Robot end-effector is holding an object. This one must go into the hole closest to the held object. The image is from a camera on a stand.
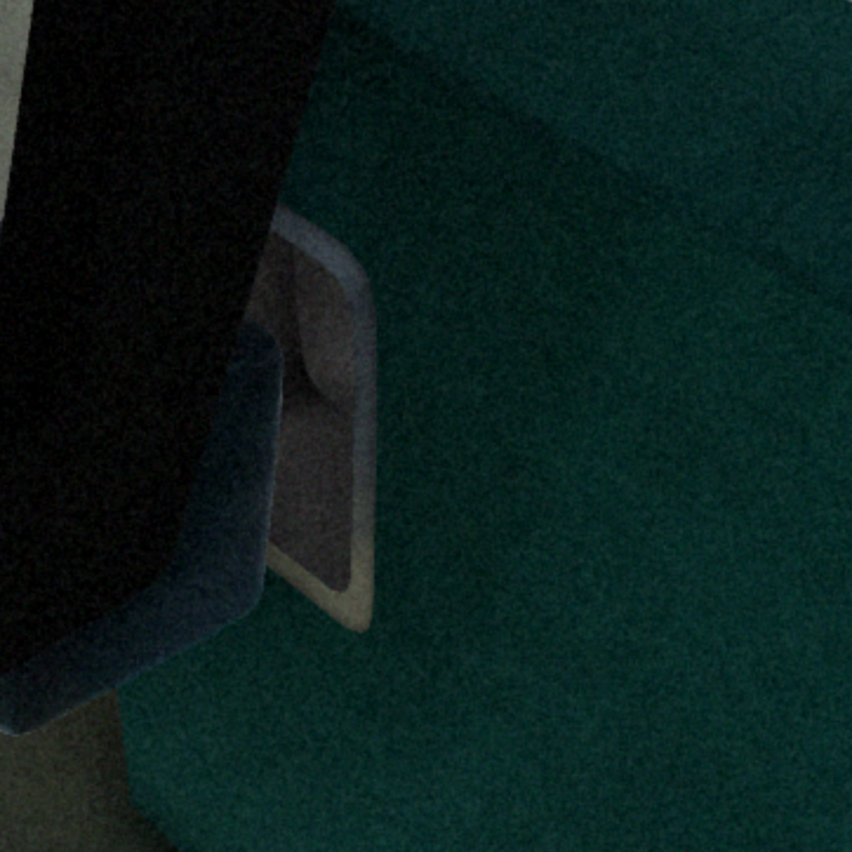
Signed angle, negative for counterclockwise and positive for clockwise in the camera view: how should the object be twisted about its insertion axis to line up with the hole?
-3°
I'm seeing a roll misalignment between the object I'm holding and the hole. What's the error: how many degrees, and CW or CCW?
3° CW
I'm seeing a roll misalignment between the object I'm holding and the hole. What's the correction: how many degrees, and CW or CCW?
3° CCW
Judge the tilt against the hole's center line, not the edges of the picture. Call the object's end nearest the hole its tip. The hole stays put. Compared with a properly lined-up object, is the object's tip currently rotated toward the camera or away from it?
The tip is rotated 7° away from the camera.
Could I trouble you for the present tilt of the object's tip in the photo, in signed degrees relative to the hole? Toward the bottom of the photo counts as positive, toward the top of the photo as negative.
-4°
